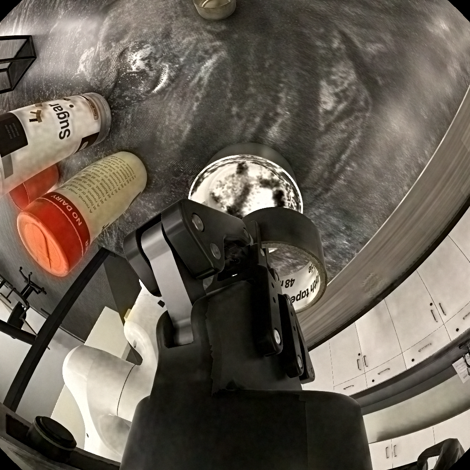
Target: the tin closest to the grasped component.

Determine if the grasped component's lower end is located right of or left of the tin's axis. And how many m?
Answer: 0.033 m right

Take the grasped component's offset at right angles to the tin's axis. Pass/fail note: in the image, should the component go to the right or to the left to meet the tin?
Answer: To the left

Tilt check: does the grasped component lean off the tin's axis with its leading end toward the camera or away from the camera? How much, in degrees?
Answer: 0°

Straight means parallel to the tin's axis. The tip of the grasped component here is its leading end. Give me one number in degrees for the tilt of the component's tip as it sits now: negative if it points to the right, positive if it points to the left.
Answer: -4°

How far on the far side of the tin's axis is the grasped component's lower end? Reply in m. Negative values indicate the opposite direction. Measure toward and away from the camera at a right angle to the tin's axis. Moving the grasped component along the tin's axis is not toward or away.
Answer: 0.021

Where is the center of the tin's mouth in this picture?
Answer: (244, 212)

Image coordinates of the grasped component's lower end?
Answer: (275, 247)

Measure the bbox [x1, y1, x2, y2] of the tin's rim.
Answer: [190, 157, 300, 255]

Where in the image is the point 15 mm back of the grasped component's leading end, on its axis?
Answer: (275, 257)

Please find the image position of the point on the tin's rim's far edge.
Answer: (243, 255)

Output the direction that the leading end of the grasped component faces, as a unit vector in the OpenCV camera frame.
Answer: [0.19, -0.57, 0.80]

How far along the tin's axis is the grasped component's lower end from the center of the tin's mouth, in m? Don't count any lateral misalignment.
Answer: 0.027 m

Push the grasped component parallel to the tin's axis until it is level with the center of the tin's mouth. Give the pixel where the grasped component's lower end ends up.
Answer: (275, 231)
